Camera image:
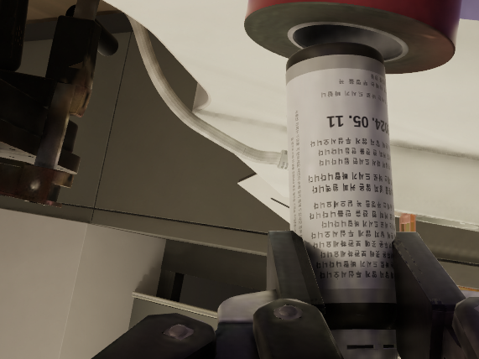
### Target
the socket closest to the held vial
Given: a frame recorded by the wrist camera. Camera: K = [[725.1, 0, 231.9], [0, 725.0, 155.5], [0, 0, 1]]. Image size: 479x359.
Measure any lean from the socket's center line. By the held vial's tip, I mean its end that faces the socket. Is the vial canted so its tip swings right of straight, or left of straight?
Left
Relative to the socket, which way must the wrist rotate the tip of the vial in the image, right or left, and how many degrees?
Right, 11.4 degrees
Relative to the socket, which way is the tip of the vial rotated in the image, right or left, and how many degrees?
Left, 11.4 degrees
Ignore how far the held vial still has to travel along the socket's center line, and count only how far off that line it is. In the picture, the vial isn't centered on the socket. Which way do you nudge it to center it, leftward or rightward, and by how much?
Rightward, 2 mm
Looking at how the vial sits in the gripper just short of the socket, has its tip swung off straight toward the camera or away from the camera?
Its tip has swung 5.3° away from the camera.
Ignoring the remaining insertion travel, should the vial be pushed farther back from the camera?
Yes.
